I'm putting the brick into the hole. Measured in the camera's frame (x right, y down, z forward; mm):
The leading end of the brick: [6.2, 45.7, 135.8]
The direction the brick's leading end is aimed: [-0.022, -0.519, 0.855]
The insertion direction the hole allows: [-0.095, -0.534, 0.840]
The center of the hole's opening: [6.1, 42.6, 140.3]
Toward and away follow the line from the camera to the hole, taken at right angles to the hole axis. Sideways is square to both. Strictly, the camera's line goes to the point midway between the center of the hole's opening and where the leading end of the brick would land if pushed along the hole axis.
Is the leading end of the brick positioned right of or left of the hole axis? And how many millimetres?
left, 0.4 mm
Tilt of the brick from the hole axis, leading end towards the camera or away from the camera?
away
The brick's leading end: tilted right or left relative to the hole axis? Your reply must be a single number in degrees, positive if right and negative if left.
4
